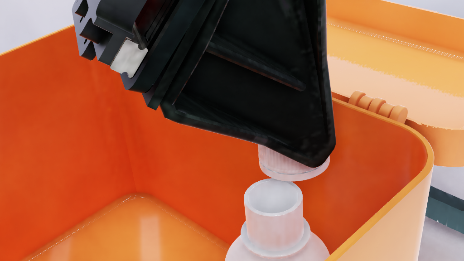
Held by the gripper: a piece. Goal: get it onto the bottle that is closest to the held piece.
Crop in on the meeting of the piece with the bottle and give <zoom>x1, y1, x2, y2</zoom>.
<zoom>180, 100, 340, 260</zoom>
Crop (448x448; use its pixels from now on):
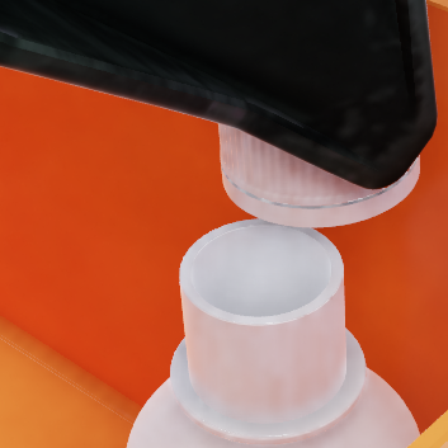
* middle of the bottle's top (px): [260, 269]
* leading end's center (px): [320, 171]
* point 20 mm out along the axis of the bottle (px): [253, 153]
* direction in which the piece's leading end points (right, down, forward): [0.12, 0.86, 0.50]
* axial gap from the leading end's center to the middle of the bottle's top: 6.8 mm
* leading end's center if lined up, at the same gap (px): [258, 231]

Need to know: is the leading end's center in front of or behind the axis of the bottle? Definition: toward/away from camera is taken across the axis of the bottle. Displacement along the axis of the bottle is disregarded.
behind

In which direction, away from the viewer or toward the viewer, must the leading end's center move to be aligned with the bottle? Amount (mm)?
toward, 12.9 mm

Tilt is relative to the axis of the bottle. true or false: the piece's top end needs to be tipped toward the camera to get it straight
true

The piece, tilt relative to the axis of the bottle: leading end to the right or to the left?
right
